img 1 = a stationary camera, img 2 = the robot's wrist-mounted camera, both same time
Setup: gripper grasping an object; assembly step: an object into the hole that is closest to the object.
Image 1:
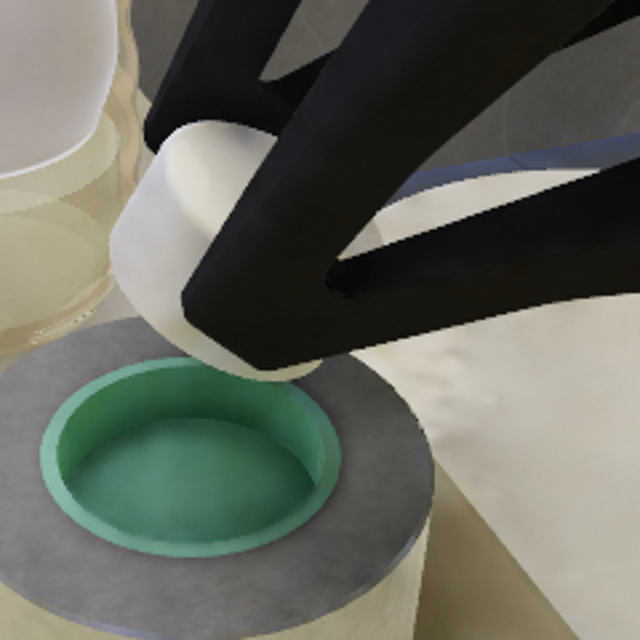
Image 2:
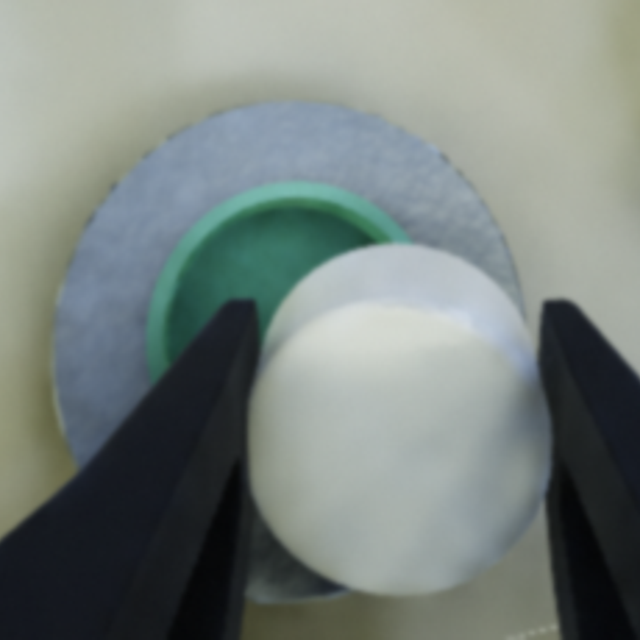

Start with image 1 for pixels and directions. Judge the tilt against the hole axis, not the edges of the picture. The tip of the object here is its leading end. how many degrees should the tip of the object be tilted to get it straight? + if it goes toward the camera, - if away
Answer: +5°
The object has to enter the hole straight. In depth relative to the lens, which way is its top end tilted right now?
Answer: Toward the lens
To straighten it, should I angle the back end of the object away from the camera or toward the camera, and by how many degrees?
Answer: Away from the camera, 5 degrees
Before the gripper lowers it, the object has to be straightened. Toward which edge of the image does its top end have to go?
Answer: Left
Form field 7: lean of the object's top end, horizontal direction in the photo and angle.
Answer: Right, 26°
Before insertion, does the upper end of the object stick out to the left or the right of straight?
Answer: right
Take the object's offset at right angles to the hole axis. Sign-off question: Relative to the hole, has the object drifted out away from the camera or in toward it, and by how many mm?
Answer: Out away from the camera, 11 mm
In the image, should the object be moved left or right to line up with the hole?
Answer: Left
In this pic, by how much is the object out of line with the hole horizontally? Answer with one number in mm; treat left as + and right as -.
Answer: -4 mm
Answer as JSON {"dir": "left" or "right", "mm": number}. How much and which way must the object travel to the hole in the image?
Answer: {"dir": "left", "mm": 4}
